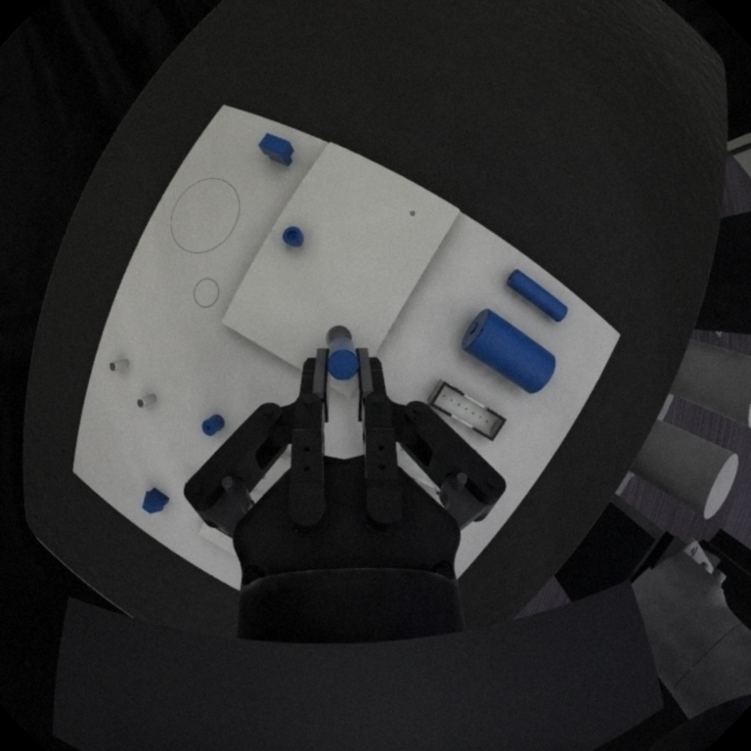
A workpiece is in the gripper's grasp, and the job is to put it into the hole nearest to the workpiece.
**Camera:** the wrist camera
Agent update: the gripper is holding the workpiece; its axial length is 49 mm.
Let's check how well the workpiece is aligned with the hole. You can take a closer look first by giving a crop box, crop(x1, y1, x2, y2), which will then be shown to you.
crop(290, 290, 390, 390)
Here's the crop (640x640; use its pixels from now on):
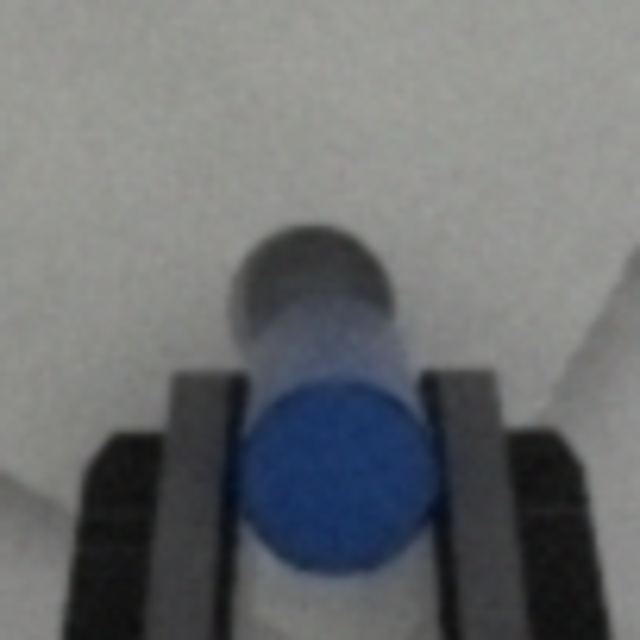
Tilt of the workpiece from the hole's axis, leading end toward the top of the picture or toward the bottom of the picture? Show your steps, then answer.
Leading end at (330, 373)
30 mm back along its center line: (334, 433)
If it were straight, that would be at (298, 400)
The difference has a component of 33.6 px toward the bottom of the picture
At about 11.51 px/mm, that's 33.6 / 11.51 = 2.9 mm
Its back end leans asin(2.9 / 30) = 6° that way, so its leading end points toward the top of the picture
=> up
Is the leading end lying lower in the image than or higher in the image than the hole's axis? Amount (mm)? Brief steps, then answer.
Leading end at (330, 373), hole at (310, 309)
Gap along the axis ≈ 4.4 mm
Pushed straight in, it lands at (334, 370)
Its miss has a component of 61.2 px toward the bottom of the picture
Scale that way ≈ 9.81 px/mm
Offset = 61.2 / 9.81 = 6.2 mm
=> lower, 6.2 mm
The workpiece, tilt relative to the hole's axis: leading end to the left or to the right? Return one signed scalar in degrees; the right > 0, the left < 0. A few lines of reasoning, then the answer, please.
Leading end at (330, 373)
30 mm back along its center line: (334, 433)
If it were straight, that would be at (298, 400)
The difference has a component of 35.5 px to the right
At about 11.5 px/mm, that's 35.5 / 11.5 = 3.1 mm
Its back end leans asin(3.1 / 30) = 6° that way, so its leading end points to the left
=> -6
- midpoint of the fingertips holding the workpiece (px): (334, 502)
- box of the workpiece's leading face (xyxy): [251, 294, 409, 450]
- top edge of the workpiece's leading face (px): (330, 294)
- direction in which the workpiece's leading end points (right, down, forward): [-0.11, -0.25, 0.96]
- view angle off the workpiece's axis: 10°
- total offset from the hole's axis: 6.7 mm
